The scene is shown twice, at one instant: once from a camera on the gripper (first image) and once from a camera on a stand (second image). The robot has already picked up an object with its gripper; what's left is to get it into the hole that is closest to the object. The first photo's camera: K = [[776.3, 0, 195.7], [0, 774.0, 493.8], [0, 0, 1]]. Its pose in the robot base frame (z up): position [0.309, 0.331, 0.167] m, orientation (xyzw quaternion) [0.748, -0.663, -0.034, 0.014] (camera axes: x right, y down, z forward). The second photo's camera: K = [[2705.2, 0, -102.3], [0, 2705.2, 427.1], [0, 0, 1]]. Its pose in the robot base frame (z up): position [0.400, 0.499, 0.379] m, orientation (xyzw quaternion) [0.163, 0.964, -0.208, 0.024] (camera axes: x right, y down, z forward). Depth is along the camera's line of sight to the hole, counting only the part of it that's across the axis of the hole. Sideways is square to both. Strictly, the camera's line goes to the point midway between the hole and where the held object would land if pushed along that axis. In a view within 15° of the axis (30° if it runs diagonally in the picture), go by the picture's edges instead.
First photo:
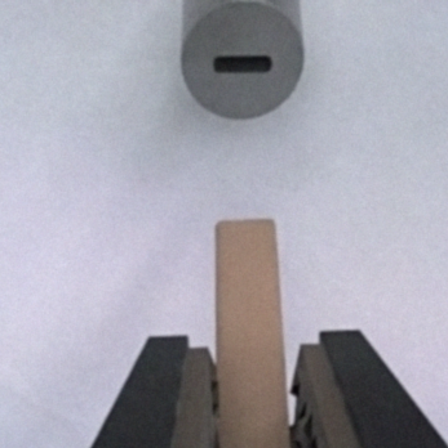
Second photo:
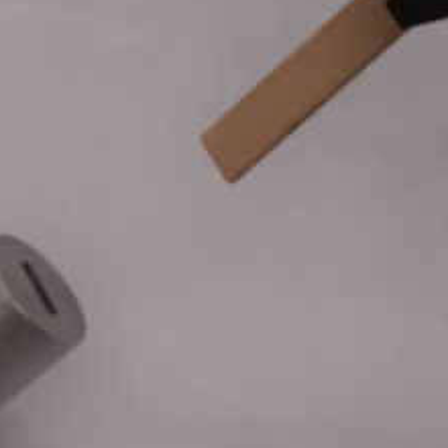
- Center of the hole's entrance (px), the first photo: (242, 64)
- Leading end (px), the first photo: (245, 222)
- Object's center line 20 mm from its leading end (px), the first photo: (249, 325)
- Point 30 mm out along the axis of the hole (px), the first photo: (246, 196)
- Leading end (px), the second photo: (214, 162)
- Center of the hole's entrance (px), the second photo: (39, 288)
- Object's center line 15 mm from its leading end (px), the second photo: (294, 90)
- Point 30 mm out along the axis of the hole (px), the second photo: (198, 153)
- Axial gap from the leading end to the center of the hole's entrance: 29.5 mm
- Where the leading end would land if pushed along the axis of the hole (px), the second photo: (58, 293)
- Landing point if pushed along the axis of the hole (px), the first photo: (241, 94)
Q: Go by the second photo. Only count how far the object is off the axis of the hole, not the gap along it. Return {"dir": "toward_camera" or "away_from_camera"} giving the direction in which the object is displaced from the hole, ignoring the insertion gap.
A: {"dir": "away_from_camera"}
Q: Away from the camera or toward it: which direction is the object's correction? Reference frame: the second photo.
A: Toward the camera.
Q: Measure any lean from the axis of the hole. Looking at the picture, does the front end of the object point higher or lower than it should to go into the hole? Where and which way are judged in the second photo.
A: lower
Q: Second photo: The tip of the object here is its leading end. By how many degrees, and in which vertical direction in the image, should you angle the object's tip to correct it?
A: 2° up
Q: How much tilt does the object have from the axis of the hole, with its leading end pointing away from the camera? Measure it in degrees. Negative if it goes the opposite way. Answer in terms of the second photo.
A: 3
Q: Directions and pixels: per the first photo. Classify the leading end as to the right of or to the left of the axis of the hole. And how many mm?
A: 0.3 mm left
